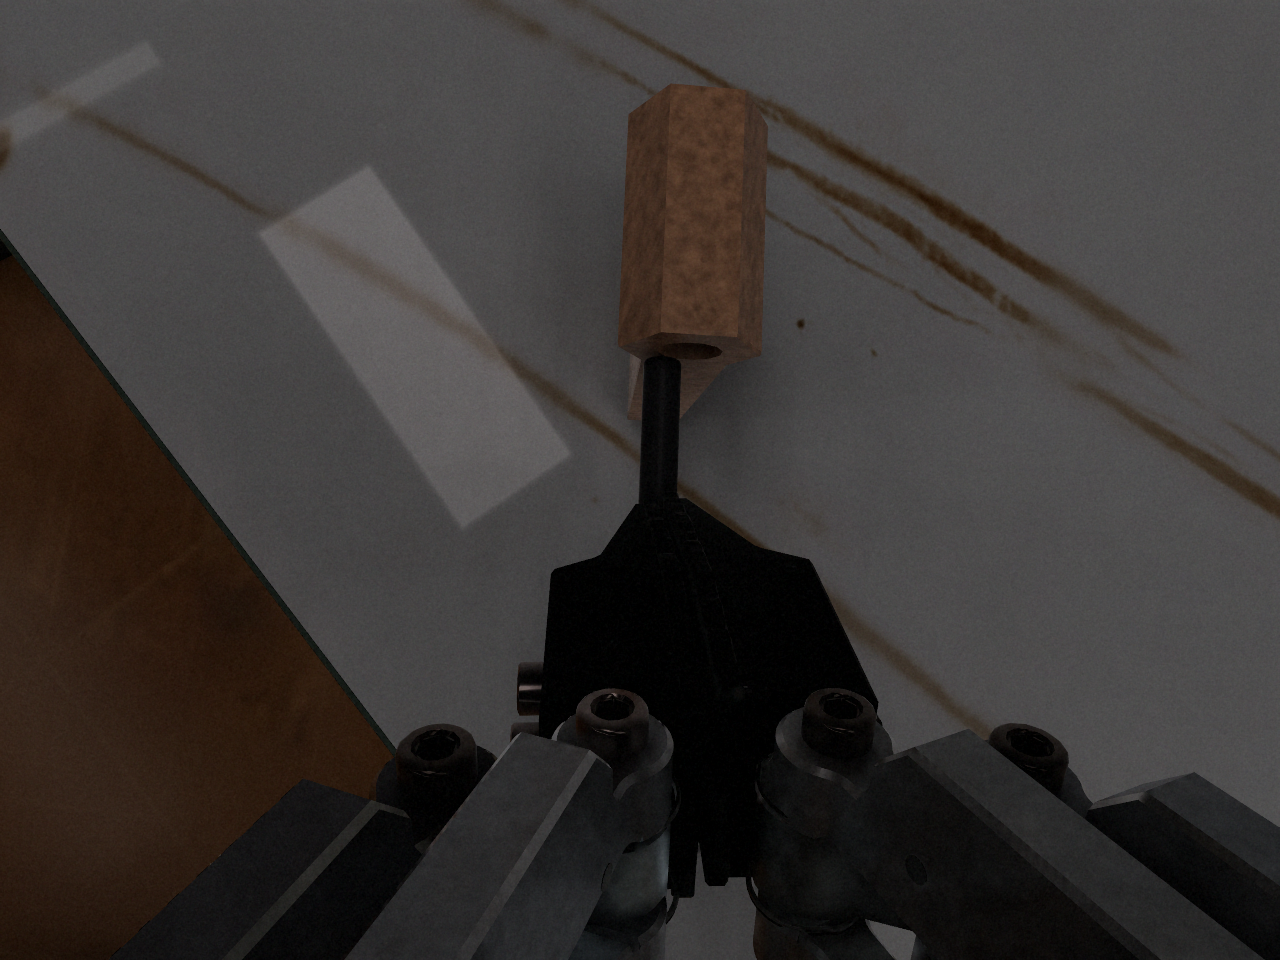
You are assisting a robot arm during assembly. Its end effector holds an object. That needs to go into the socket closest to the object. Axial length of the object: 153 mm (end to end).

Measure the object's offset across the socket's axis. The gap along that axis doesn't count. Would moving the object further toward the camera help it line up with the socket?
Yes

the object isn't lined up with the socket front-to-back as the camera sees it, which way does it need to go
forward, toward the camera

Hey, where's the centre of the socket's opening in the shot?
[689, 351]

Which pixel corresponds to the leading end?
[662, 359]

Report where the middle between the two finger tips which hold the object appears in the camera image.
[654, 513]

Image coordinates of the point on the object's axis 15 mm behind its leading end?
[659, 457]

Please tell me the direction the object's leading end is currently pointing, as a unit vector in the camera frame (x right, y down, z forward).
[0.04, -0.99, 0.10]

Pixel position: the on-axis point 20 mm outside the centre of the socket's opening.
[684, 485]

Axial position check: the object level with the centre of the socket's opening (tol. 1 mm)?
yes

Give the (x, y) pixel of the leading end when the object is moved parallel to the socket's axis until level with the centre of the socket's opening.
[662, 355]

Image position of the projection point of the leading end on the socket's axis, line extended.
[689, 355]

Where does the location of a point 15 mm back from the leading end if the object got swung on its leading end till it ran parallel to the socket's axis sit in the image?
[658, 457]
